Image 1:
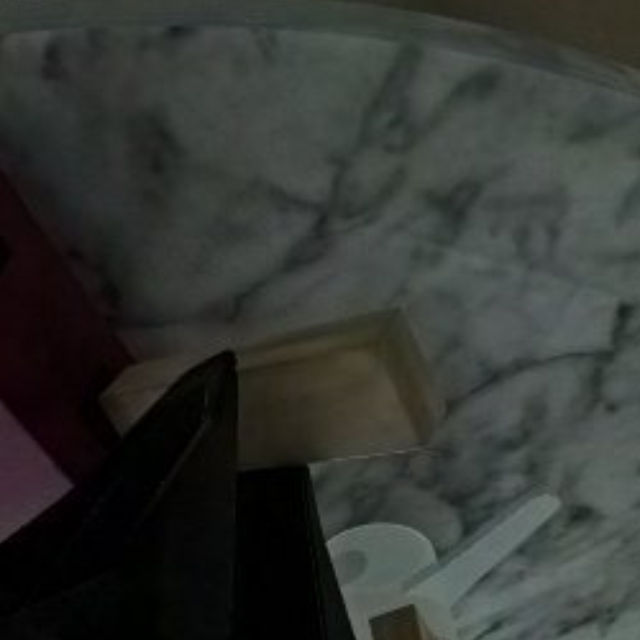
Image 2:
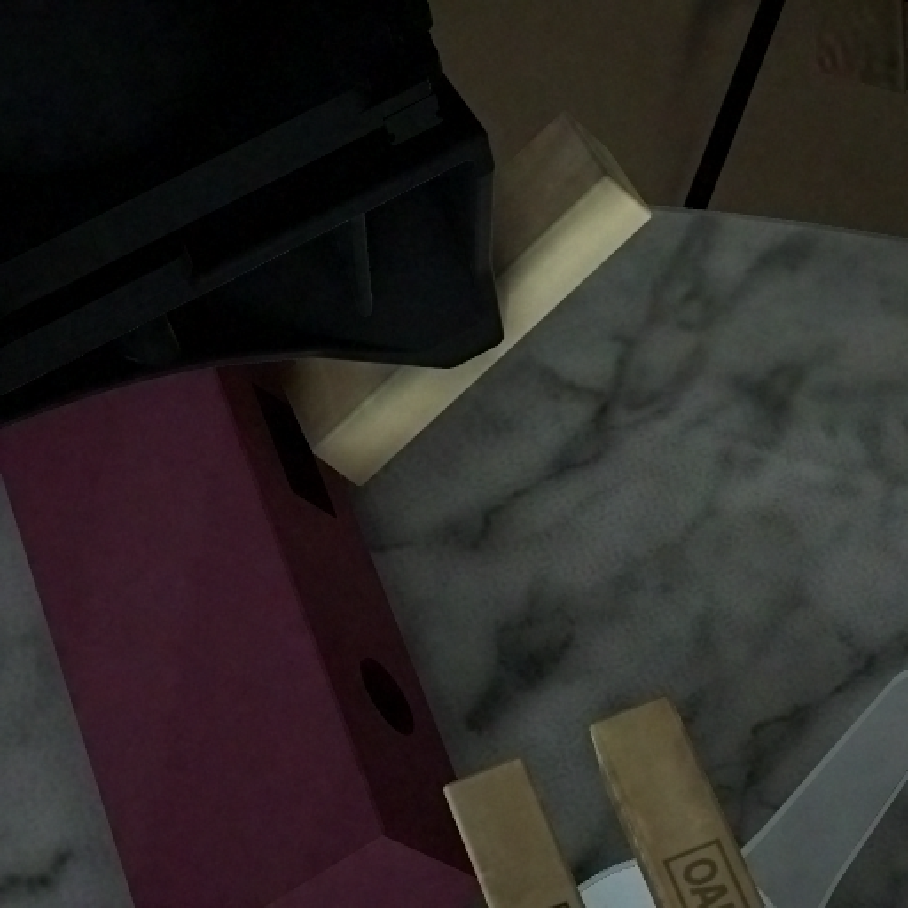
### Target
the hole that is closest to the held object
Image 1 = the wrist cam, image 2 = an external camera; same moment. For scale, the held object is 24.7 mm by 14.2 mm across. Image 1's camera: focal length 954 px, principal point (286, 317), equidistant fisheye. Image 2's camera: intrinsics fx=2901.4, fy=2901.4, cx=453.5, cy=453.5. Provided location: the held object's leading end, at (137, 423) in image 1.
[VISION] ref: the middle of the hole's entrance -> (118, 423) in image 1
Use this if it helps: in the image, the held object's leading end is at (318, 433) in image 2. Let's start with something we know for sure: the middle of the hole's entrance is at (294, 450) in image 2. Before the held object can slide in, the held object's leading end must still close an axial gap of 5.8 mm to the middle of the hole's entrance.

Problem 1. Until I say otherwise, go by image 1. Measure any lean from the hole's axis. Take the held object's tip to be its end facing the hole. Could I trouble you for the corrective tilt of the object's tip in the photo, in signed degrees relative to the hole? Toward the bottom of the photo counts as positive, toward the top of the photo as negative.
-4°
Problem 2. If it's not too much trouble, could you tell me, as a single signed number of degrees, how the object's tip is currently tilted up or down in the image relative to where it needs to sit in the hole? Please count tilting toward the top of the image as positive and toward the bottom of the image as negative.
-4°
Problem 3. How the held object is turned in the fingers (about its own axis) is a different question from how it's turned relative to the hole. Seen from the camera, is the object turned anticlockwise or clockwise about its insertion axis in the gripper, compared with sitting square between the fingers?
Clockwise
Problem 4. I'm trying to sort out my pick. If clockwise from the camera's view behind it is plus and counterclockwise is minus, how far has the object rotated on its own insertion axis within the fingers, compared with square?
13°
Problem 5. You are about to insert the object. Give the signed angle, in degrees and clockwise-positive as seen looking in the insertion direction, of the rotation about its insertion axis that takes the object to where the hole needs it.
-15°
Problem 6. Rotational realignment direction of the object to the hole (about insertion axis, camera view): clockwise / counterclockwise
counterclockwise
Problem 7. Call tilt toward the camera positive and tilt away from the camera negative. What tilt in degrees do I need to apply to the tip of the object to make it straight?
+9°
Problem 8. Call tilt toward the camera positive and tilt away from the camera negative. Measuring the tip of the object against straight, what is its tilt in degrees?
-9°
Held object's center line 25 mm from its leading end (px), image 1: (215, 410)
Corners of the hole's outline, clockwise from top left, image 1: (102, 362), (155, 432), (133, 483), (76, 414)
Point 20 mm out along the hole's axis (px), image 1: (186, 420)
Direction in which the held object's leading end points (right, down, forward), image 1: [-0.79, 0.18, 0.58]
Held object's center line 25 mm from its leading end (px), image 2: (412, 345)
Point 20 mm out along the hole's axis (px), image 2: (378, 394)
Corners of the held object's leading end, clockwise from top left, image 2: (276, 378), (325, 414), (360, 489), (310, 453)
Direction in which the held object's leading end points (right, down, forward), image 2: [-0.72, 0.66, 0.22]
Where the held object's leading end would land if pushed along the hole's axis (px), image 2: (293, 449)
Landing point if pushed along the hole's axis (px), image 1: (117, 424)
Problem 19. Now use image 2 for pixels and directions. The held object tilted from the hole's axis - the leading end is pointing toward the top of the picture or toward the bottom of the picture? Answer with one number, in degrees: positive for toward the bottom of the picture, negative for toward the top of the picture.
9
